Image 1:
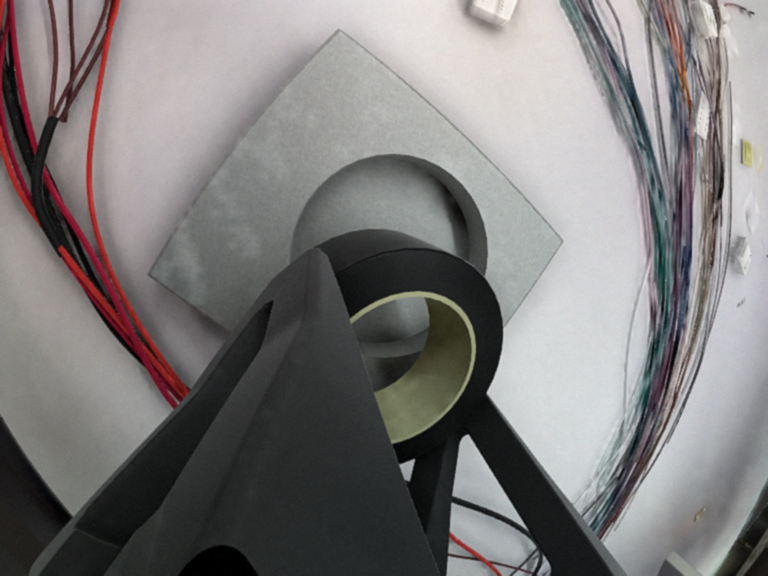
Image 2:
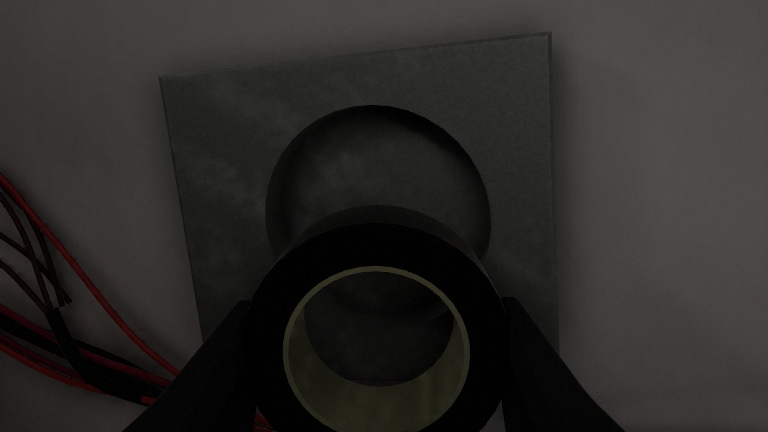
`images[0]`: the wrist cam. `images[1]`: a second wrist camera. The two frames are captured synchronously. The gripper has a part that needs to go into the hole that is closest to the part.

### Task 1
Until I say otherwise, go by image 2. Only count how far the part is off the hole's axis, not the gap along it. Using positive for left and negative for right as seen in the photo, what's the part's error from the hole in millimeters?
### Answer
-4.3 mm
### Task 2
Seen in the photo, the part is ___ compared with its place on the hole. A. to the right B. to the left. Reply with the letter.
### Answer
A
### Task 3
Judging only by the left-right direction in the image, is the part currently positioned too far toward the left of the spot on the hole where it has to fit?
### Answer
No
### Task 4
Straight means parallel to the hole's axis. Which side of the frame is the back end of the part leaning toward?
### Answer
Right
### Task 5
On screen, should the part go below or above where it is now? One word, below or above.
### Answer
above
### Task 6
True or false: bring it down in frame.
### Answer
False
